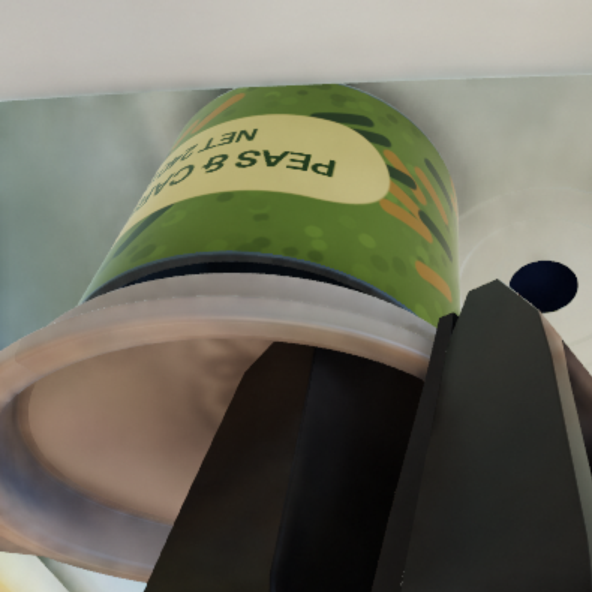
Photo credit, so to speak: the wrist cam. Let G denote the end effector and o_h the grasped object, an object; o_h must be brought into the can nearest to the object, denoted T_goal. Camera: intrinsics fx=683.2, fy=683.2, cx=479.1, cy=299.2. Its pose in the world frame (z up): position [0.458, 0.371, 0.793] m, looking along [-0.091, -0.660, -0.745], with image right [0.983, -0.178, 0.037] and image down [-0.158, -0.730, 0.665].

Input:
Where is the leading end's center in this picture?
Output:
[264, 427]
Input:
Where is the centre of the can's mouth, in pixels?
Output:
[269, 405]
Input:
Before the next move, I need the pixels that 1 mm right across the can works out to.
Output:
6.3
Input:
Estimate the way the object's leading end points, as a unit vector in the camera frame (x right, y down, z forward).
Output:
[-0.10, -0.73, 0.68]
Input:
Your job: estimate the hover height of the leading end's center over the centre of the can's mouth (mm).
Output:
16.2 mm
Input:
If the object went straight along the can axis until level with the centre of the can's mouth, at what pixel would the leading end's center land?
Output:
[286, 339]
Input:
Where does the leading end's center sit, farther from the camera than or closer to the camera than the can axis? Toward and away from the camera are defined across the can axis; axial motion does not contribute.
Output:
closer
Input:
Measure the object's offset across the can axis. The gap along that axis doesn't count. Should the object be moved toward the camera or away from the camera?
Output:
away from the camera
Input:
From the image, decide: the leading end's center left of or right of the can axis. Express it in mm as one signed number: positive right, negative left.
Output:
0.1
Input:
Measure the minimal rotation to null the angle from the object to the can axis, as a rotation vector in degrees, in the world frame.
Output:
[-6, -3, 0]
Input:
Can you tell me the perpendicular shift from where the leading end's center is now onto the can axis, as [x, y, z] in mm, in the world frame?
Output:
[-8.2, -13.8, 0.0]
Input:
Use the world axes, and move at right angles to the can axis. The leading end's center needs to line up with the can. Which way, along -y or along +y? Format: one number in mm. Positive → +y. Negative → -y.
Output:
-13.8
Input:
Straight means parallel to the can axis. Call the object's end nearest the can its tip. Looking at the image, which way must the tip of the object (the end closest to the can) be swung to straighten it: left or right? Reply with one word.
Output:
right
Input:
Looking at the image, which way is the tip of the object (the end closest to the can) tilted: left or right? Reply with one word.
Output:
left
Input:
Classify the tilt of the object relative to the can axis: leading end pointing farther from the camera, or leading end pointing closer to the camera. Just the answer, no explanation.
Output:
closer
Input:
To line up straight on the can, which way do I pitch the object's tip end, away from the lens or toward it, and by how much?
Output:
Away from the lens, 4°
